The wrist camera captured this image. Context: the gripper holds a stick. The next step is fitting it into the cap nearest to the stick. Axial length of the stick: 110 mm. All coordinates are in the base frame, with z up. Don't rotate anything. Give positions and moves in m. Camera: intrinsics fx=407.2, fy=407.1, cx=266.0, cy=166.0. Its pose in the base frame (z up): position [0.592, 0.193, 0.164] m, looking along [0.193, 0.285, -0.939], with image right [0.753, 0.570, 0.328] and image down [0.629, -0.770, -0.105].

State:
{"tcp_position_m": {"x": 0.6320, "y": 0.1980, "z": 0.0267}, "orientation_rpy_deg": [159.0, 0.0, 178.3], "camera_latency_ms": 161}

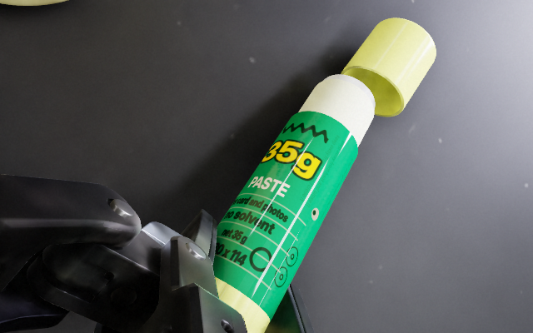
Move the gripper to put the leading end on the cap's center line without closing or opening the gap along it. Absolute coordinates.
{"x": 0.6388, "y": 0.1980, "z": 0.0281}

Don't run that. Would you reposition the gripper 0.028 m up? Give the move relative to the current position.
{"x": 0.0000, "y": 0.0000, "z": 0.0280}

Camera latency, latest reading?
161 ms
